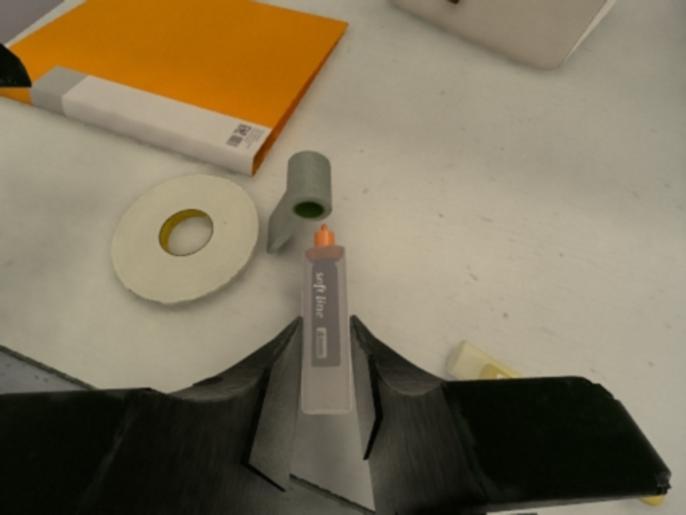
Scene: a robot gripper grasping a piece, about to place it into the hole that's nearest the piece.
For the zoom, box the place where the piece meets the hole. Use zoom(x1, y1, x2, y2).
zoom(250, 180, 390, 320)
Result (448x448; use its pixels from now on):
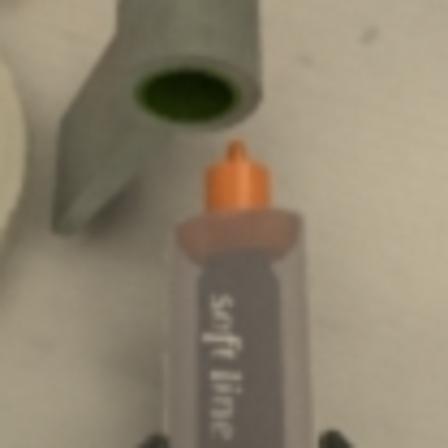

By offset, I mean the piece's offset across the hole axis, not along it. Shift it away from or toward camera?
Toward

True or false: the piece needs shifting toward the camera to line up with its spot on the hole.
True

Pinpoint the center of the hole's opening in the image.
(188, 97)

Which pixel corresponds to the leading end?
(236, 141)

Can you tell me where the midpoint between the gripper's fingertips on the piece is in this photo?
(239, 415)

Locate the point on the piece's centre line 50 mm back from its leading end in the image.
(241, 409)

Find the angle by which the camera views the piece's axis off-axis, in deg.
62.5°

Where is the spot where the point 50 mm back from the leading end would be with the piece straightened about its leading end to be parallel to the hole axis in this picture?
(242, 406)

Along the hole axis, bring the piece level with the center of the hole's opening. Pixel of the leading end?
(236, 120)

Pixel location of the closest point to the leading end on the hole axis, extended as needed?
(188, 119)
